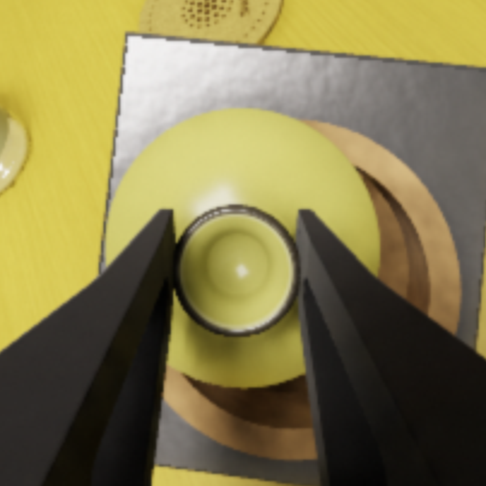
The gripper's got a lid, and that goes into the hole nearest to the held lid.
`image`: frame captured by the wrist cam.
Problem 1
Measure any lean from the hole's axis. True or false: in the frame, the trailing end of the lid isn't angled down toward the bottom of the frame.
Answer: True
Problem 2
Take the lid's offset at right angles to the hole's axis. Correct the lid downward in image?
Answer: Yes
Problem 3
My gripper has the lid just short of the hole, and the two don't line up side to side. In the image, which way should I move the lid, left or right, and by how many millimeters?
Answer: Right, 13.6 mm
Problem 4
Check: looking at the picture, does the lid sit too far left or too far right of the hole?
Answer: Too far left
